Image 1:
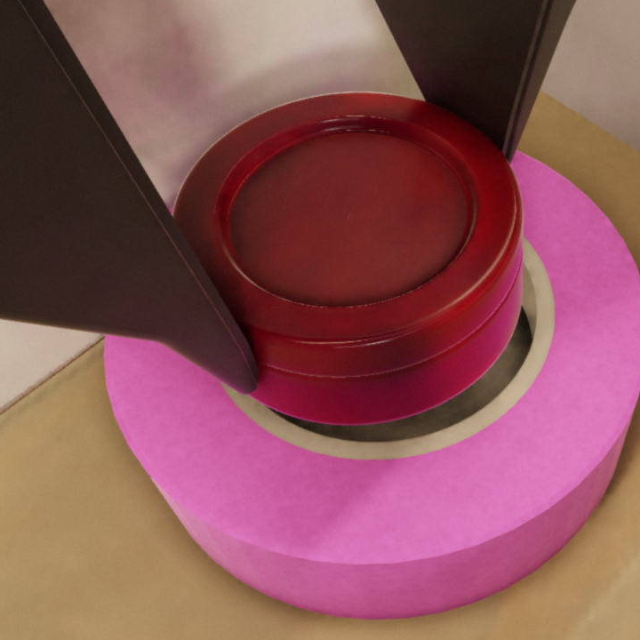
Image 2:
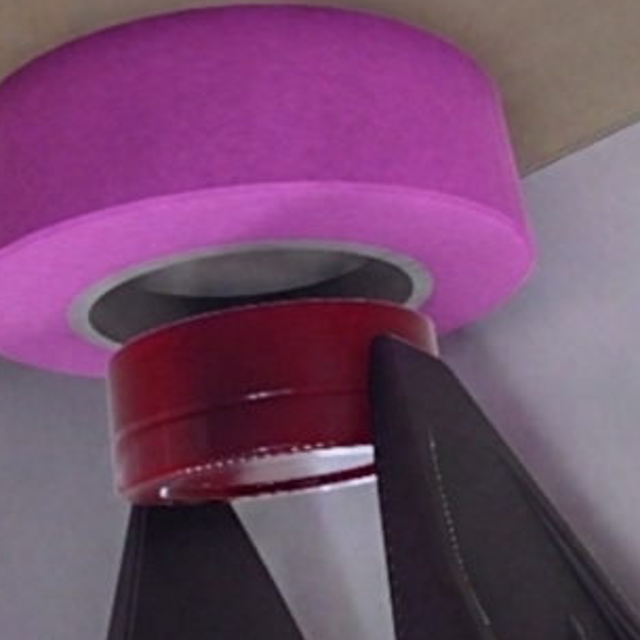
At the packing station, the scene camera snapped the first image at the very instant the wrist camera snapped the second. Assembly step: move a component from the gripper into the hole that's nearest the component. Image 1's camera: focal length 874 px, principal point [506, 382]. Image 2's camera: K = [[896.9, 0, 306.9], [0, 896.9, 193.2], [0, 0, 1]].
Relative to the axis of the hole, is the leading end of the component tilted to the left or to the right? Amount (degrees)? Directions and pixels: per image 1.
Right, 1°
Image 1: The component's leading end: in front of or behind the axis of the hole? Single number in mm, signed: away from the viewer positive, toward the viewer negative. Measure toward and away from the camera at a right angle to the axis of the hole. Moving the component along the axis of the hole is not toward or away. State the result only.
-2.0
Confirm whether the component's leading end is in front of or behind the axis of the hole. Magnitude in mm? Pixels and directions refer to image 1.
In front, 2.0 mm
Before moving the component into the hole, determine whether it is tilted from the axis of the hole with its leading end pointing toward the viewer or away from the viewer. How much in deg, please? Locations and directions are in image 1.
Toward, 1°
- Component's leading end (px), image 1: [364, 289]
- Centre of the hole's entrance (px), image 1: [382, 305]
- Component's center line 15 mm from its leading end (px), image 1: [350, 214]
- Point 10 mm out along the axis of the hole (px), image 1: [377, 262]
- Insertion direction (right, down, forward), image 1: [-0.04, 0.53, 0.84]
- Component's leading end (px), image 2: [271, 351]
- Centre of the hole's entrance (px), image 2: [253, 309]
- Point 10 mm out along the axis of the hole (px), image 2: [260, 378]
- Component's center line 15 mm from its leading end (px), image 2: [285, 463]
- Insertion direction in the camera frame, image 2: [-0.11, -0.90, 0.42]
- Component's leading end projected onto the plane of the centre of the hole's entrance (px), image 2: [267, 303]
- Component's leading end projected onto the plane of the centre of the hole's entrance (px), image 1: [368, 318]
